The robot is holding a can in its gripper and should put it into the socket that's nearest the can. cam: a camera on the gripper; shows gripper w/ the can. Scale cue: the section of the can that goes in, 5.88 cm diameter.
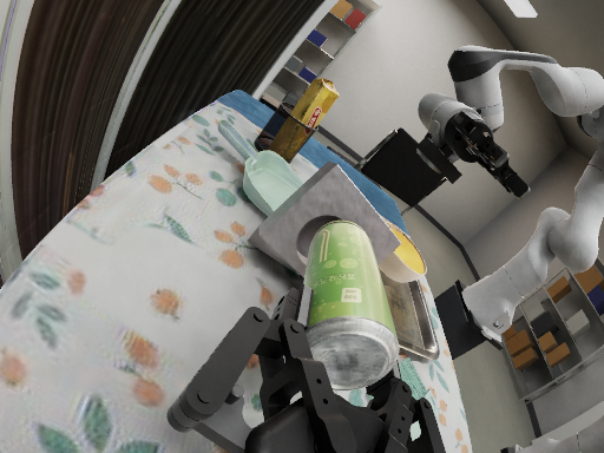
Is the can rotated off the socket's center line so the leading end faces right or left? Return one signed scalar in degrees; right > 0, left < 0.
14.1
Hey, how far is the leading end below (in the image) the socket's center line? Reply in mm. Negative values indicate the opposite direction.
-3.7
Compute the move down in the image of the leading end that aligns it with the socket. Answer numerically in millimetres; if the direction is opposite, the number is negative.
3.7
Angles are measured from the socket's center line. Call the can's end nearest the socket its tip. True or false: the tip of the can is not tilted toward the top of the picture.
False
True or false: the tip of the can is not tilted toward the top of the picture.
False
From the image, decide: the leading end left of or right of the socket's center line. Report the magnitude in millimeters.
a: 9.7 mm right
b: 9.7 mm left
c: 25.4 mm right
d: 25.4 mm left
a
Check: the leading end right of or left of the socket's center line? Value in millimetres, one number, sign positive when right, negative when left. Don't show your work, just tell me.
9.7
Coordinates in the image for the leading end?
(340, 247)
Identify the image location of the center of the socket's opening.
(325, 243)
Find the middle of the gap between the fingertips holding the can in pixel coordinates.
(340, 324)
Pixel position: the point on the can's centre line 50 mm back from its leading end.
(342, 274)
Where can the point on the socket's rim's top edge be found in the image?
(326, 215)
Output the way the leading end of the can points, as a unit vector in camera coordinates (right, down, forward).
[0.10, -0.36, 0.93]
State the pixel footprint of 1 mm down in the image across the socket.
0.9
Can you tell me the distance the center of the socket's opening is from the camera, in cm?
29.0 cm
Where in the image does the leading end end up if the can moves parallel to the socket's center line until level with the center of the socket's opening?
(334, 239)
